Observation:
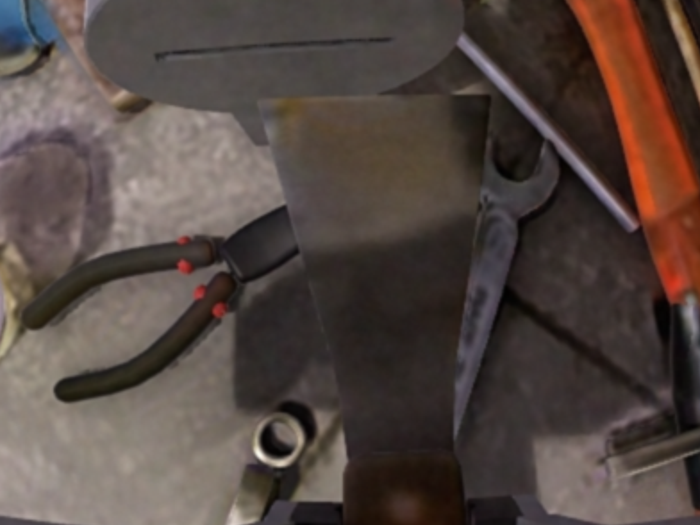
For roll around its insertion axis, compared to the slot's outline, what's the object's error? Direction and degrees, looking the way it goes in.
Counterclockwise 3°
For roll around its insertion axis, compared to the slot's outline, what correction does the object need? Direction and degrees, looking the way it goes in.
Clockwise 3°
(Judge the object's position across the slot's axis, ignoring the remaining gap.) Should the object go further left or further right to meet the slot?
left
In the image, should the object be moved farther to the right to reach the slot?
No
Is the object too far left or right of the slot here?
right
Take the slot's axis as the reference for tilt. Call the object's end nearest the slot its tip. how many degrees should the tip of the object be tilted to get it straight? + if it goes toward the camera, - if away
+16°
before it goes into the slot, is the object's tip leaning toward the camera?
no
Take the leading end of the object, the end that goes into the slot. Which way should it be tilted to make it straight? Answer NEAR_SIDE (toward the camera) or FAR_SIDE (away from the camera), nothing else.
NEAR_SIDE
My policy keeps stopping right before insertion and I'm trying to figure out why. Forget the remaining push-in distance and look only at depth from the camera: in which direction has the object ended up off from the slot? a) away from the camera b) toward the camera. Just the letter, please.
b
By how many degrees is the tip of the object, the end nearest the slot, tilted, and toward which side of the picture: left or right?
2° to the right
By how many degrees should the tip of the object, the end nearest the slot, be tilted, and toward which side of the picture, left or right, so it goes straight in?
2° to the left
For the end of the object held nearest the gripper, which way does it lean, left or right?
left
